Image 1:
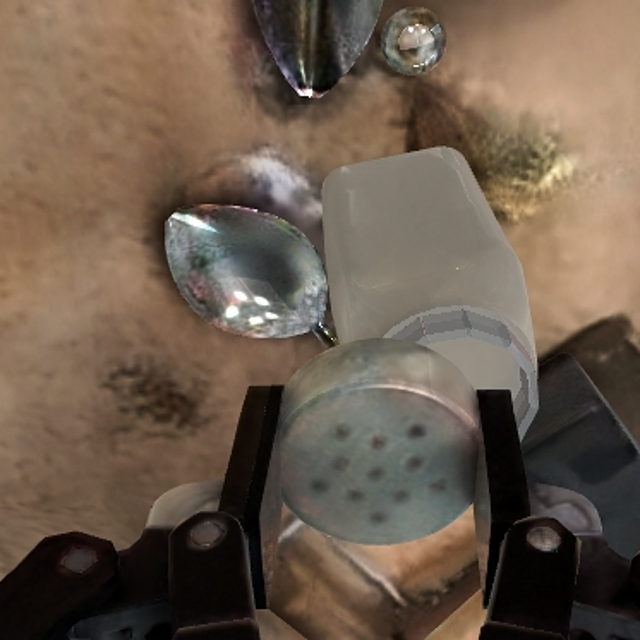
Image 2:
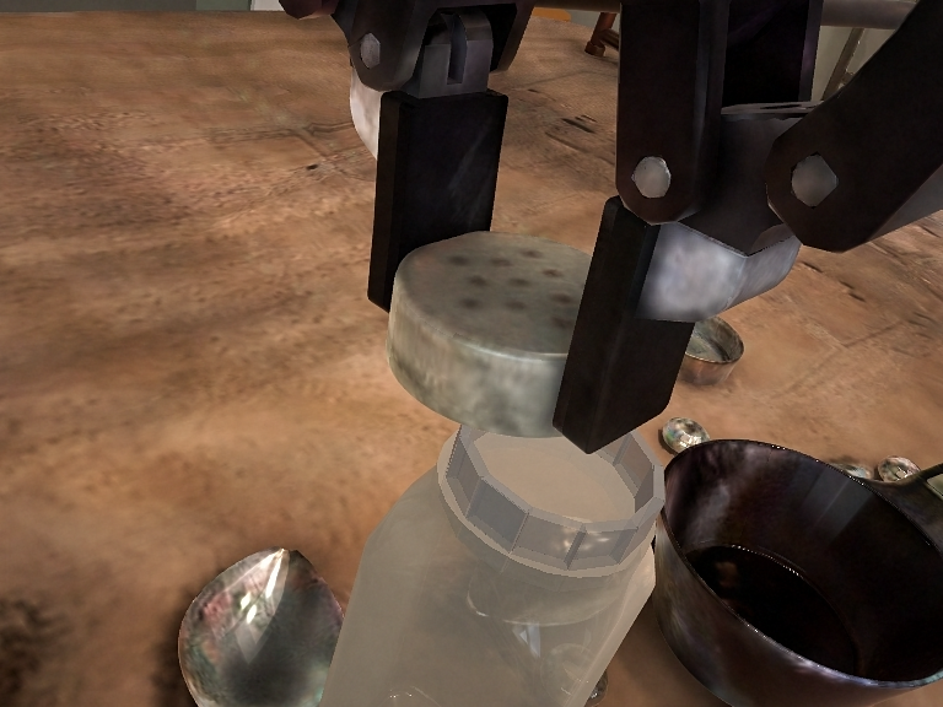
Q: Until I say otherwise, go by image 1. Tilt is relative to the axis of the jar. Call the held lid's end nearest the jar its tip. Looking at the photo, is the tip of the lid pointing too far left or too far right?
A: It's pointing too far right.

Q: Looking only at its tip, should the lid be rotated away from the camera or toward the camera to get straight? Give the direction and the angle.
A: Away from the camera, 2°

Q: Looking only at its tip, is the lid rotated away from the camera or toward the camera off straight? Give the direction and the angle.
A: Toward the camera, 2°

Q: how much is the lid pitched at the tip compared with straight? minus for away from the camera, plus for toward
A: +2°

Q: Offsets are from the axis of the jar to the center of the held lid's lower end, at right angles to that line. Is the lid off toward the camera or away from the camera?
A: toward the camera

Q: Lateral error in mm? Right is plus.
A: -16.3 mm
